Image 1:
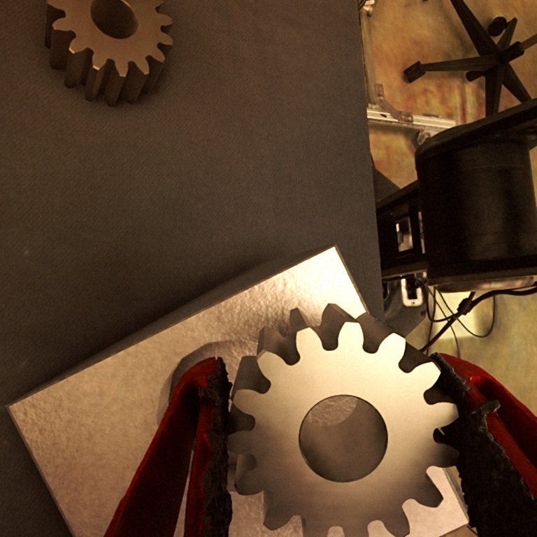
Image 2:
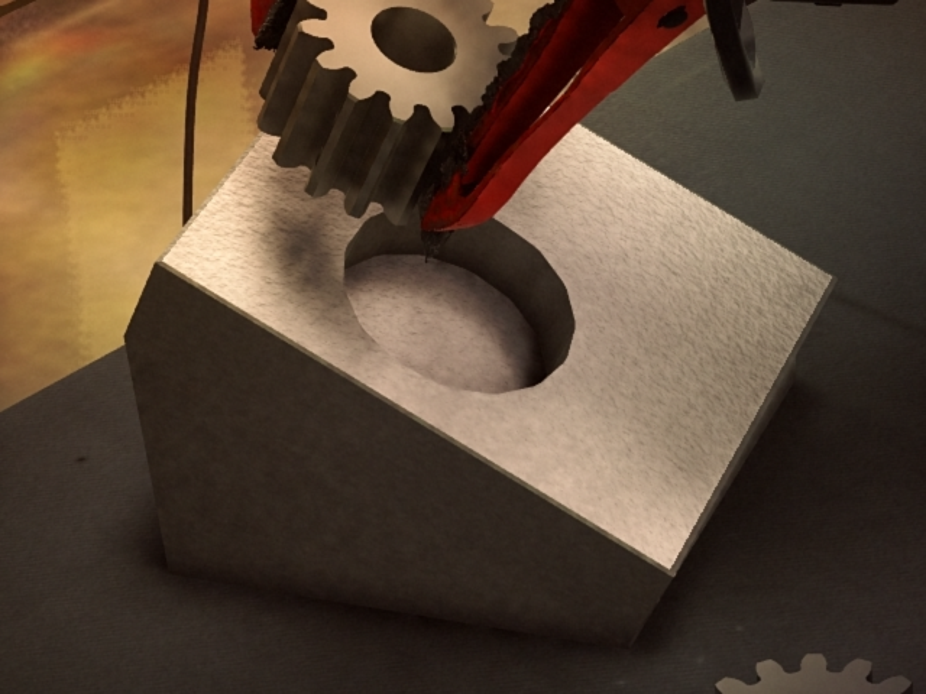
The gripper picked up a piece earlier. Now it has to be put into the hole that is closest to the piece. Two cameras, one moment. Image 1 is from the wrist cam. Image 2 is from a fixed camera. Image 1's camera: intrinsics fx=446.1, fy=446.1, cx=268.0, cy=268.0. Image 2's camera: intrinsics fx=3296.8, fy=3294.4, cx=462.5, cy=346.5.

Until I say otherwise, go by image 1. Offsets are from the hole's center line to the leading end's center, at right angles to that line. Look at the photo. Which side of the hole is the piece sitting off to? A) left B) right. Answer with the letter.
B

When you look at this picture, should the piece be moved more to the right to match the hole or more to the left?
left

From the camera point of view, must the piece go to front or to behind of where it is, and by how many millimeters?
To behind, 14.6 mm

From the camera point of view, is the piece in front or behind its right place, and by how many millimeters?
In front, 14.6 mm

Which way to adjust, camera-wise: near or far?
Far.
